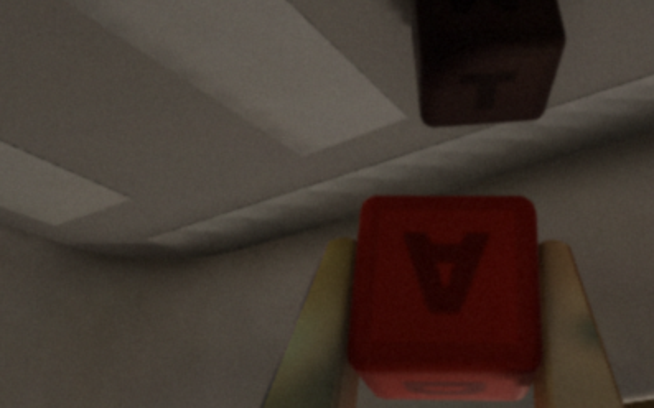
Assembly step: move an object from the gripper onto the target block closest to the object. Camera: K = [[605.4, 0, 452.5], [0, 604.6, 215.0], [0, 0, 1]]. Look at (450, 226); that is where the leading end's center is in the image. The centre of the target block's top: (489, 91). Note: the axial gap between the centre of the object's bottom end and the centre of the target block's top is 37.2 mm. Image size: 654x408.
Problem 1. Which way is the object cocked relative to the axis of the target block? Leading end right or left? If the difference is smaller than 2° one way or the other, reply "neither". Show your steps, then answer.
Leading end at (450, 226)
30 mm back along its center line: (447, 365)
If it were straight, that would be at (466, 365)
The difference has a component of 19.1 px left
At about 5.09 px/mm, that's 19.1 / 5.09 = 3.8 mm
Its rear end leans asin(3.8 / 30) = 7° that way, so its leading end points right
Final answer: right

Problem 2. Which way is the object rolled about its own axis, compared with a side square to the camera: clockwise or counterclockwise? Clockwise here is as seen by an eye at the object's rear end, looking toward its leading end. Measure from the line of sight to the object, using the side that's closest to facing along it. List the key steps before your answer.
Across its leading end, its midline runs from (374, 226) to (526, 227)
Square to the camera, that would run from (374, 224) to (526, 228)
So it's rolled about 2° counterclockwise
Final answer: counterclockwise

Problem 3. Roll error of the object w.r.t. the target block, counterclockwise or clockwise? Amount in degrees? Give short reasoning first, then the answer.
Across its leading end, its midline runs from (374, 226) to (526, 227)
Matched to the target block, that would run from (374, 224) to (525, 229)
So it's rolled about 4° counterclockwise
Final answer: counterclockwise, 4°

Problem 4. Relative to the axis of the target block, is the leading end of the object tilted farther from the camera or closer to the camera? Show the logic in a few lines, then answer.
Leading end at (450, 226)
30 mm back along its center line: (447, 365)
If it were straight, that would be at (466, 365)
The difference has a component of 1.2 px closer to the camera
At about 1.02 px/mm, that's 1.2 / 1.02 = 1.2 mm
Its rear end leans asin(1.2 / 30) = 2° that way, so its leading end points farther from the camera
Final answer: farther

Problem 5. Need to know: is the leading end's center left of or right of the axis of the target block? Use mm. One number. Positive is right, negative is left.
-13.5

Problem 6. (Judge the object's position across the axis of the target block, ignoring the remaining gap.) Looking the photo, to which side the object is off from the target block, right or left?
Left

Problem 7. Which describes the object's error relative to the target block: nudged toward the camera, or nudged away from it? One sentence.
It's nudged toward the camera.
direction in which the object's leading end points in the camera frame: [0.02, -0.90, 0.44]
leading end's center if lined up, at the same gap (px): (512, 227)
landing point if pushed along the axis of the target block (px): (433, 86)
